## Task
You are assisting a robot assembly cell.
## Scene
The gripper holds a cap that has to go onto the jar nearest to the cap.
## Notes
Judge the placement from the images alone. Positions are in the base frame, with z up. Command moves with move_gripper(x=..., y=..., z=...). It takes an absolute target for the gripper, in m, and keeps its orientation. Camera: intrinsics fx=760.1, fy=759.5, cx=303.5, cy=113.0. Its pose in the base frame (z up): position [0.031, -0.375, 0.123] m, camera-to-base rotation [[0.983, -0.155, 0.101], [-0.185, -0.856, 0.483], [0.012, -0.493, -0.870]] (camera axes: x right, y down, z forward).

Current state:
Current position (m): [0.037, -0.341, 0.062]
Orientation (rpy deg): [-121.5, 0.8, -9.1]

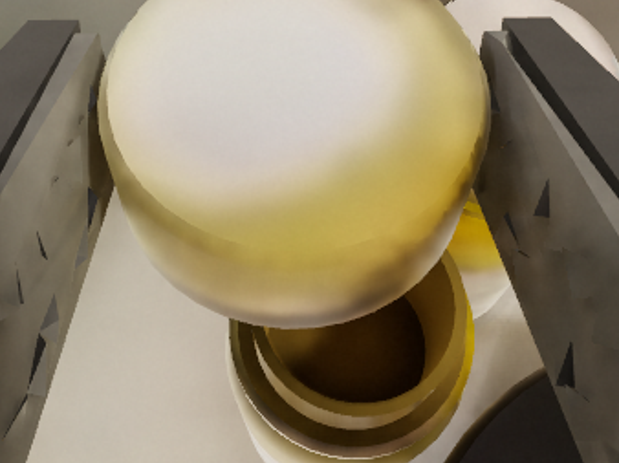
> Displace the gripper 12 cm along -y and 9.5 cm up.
move_gripper(x=0.037, y=-0.461, z=0.157)
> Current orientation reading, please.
[-121.5, 0.8, -9.1]
